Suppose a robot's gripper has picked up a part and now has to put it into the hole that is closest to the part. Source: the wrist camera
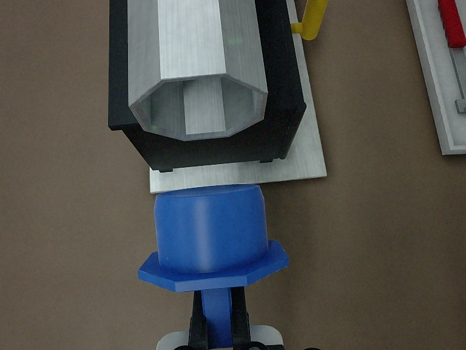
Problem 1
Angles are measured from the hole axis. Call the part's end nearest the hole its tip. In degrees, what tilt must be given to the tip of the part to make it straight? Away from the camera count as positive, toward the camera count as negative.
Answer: +19.9°
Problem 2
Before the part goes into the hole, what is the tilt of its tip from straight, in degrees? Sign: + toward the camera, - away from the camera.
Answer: +19.9°
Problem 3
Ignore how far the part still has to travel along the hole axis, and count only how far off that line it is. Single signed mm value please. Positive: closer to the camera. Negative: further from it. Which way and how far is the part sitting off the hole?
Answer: -8.8
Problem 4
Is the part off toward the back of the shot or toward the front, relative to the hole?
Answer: Toward the back
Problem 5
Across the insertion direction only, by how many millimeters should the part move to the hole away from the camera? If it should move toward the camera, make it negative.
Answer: -8.8 mm
